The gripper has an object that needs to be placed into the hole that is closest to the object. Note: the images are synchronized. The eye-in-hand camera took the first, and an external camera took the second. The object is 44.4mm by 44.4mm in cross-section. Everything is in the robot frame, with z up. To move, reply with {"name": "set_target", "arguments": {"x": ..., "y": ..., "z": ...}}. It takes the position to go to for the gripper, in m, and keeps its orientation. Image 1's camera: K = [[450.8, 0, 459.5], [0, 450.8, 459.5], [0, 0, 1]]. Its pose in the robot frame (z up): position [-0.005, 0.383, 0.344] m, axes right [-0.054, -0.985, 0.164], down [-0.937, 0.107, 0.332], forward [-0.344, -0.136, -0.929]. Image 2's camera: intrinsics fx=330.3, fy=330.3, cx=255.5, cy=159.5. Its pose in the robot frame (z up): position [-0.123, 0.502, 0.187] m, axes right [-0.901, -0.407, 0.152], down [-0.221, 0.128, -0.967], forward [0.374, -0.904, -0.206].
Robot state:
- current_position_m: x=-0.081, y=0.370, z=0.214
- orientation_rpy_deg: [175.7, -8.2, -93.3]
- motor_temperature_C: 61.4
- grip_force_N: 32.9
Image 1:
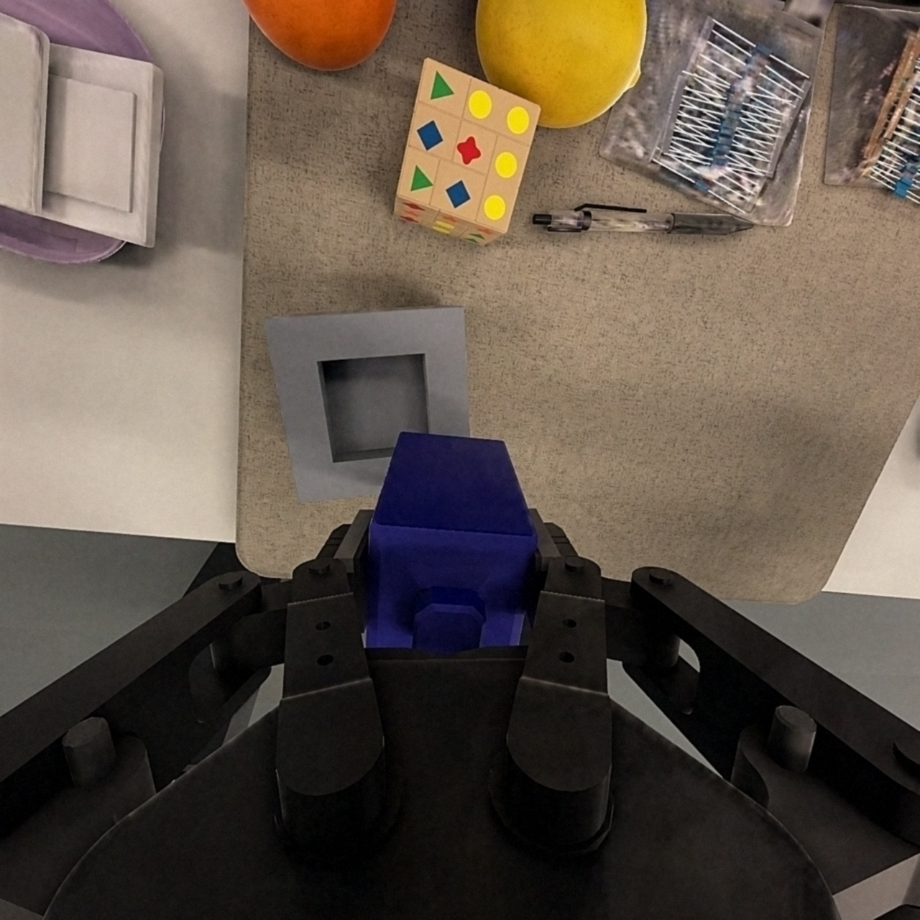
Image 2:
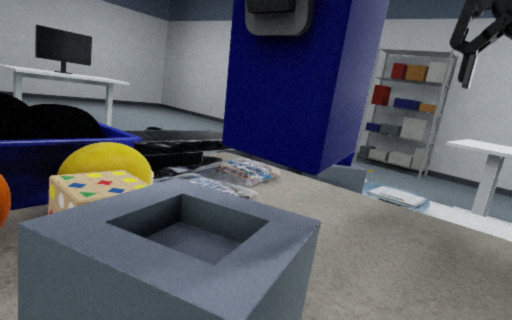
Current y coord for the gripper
0.370 m
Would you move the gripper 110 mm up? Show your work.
Now at x=-0.081, y=0.370, z=0.214
Move by x=0.000, y=0.000, z=0.110
x: -0.081 + 0.000 = -0.081
y: 0.370 + 0.000 = 0.370
z: 0.214 + 0.110 = 0.324
So: {"name": "set_target", "arguments": {"x": -0.081, "y": 0.370, "z": 0.324}}
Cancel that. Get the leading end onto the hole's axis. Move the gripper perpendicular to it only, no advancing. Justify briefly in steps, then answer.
Now at x=-0.081, y=0.370, z=0.214
Move by x=0.028, y=0.027, z=0.000
x: -0.081 + 0.028 = -0.053
y: 0.370 + 0.027 = 0.397
z: 0.214 + 0.000 = 0.214
So: {"name": "set_target", "arguments": {"x": -0.053, "y": 0.397, "z": 0.214}}
